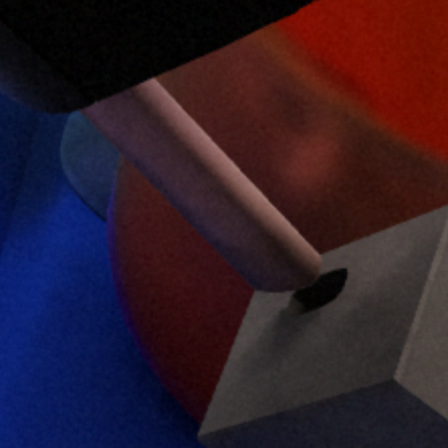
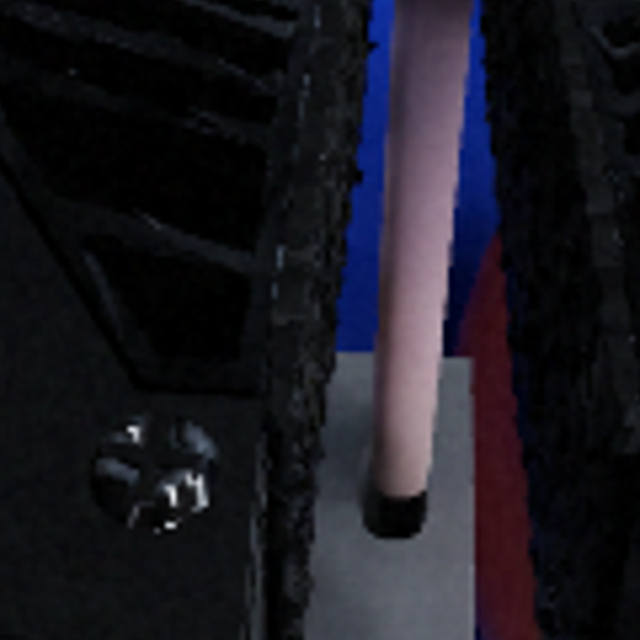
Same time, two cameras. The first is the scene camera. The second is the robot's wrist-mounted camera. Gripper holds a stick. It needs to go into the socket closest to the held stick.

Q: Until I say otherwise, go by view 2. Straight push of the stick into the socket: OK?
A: Not yet. Tilt the stick's rear end 12° away from the viewer, pivoting on its leading end. Shift the stick 2 mm toward the viewer. Then guide it straight in.
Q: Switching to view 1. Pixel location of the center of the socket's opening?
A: (316, 292)
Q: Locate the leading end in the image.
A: (294, 280)
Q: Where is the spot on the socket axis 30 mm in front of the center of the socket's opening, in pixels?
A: (155, 171)
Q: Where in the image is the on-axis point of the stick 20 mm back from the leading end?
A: (208, 191)
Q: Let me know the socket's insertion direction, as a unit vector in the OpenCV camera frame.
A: [0.75, 0.55, 0.36]
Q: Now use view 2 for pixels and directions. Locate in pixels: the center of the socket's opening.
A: (393, 485)
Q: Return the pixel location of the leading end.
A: (399, 449)
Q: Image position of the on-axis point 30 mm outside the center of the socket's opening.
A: (399, 244)
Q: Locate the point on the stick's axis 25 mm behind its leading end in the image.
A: (411, 293)
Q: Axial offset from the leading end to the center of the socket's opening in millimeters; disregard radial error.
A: 3 mm
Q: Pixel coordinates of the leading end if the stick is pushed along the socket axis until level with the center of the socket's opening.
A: (399, 472)
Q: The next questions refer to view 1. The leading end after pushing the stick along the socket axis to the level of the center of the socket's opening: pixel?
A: (310, 292)
